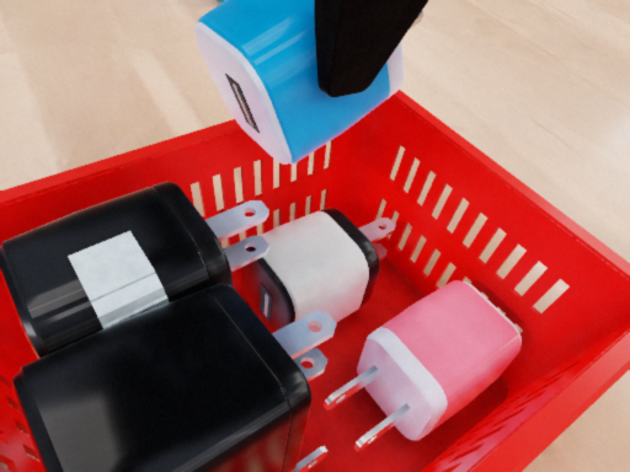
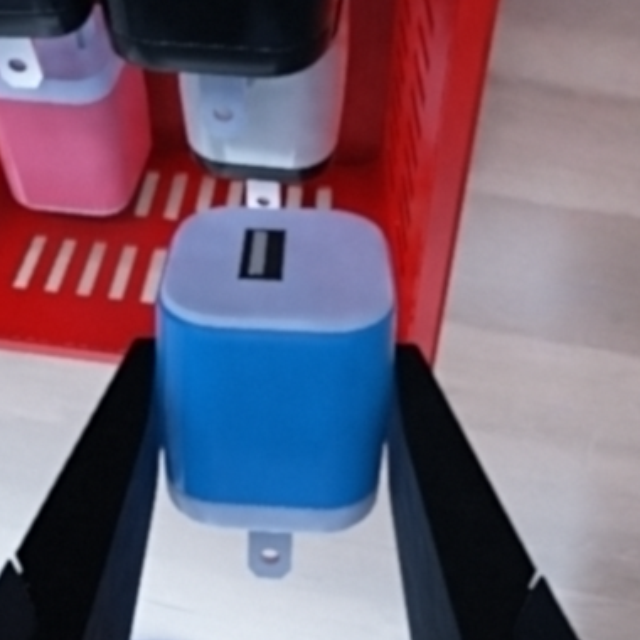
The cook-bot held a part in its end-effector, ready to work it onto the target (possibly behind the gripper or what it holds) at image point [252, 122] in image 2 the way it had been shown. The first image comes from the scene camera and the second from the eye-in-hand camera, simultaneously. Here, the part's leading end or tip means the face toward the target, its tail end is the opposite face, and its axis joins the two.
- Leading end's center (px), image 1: (316, 114)
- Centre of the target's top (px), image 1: (313, 243)
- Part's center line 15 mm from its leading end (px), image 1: (303, 61)
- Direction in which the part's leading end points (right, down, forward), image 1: [0.20, 0.59, 0.78]
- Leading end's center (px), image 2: (280, 299)
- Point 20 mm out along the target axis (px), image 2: (231, 201)
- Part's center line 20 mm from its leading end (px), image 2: (274, 383)
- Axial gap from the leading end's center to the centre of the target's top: 0.0359 m
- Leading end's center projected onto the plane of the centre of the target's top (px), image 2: (310, 143)
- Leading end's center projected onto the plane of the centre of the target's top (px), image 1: (303, 215)

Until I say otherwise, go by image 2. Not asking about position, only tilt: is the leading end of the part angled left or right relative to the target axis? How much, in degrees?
Left, 3°

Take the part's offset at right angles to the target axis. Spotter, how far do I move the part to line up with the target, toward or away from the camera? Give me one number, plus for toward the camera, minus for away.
+1.8 mm

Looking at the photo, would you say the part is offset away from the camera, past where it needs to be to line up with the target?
Yes

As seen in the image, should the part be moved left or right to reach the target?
Left

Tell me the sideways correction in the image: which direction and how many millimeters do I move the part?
Left, 10.9 mm

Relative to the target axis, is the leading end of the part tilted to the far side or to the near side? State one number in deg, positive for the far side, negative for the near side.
18

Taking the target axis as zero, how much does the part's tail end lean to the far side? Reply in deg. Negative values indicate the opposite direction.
-18
